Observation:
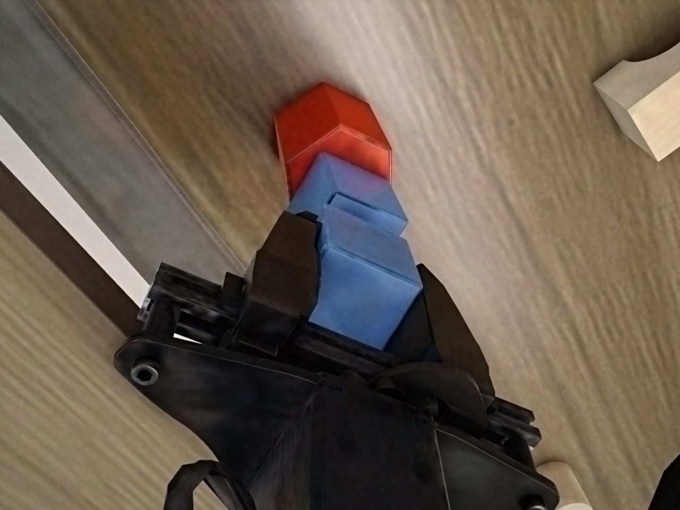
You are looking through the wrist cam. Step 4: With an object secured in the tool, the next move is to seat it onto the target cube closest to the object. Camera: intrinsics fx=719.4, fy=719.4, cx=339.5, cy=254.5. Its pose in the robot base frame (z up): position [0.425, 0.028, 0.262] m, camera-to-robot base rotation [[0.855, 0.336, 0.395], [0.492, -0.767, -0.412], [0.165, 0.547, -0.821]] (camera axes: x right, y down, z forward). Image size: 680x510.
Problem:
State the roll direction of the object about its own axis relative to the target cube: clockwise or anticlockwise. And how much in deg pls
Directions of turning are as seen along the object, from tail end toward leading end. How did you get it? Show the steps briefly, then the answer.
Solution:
Across its leading end, its midline runs from [299, 242] to [384, 279]
Matched to the target cube, that would run from [299, 241] to [384, 280]
So it's rolled about 2° anticlockwise
Final answer: Anticlockwise, 2°
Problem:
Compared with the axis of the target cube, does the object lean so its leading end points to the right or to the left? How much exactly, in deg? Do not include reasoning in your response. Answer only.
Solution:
Right, 4°
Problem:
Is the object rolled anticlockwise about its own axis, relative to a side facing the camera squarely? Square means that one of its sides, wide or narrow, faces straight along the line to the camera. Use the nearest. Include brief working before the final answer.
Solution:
Across its leading end, its midline runs from [299, 242] to [384, 279]
Square to the camera, that would run from [295, 268] to [390, 254]
So it's rolled about 35° clockwise
Final answer: No
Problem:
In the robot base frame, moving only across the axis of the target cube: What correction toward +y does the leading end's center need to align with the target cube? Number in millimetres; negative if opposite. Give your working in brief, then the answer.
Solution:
Move to the right ≈ 3.8 mm, along [0.71, 0.70, 0.00]
Move away from the viewer ≈ 3.1 mm, along [0.70, -0.71, 0.00]
y: 3.8 × 0.7 + 3.1 × -0.71 = 0.5 mm
Final answer: 0.5
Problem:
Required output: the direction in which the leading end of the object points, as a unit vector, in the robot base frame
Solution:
[0.16, -0.07, -0.99]
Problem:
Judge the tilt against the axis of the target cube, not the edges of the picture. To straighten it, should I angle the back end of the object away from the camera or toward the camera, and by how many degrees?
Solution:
Away from the camera, 9 degrees
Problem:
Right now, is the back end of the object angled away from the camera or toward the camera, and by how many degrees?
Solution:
Toward the camera, 9 degrees
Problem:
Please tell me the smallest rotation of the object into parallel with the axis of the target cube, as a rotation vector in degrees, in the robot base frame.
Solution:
[4, 9, 0]
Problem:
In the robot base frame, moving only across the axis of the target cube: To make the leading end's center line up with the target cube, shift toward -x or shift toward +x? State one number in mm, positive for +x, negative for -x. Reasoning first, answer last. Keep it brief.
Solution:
Move to the right ≈ 3.8 mm, along [0.71, 0.70, 0.00]
Move away from the viewer ≈ 3.1 mm, along [0.70, -0.71, 0.00]
x: 3.8 × 0.71 + 3.1 × 0.7 = 4.9 mm
Final answer: 4.9
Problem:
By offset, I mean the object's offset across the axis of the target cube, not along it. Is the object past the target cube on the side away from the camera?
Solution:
No
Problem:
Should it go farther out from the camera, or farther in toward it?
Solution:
Farther out from the camera, 3.1 mm.
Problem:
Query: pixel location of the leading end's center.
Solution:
[342, 261]
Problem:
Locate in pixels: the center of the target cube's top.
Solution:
[349, 243]
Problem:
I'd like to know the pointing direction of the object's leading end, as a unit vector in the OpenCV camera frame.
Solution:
[-0.06, -0.43, 0.90]
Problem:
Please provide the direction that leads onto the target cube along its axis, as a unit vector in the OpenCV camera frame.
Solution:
[-0.16, -0.55, 0.82]
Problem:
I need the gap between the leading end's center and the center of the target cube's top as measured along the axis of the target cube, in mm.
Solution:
12.7 mm
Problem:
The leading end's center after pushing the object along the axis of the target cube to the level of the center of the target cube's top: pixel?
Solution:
[336, 239]
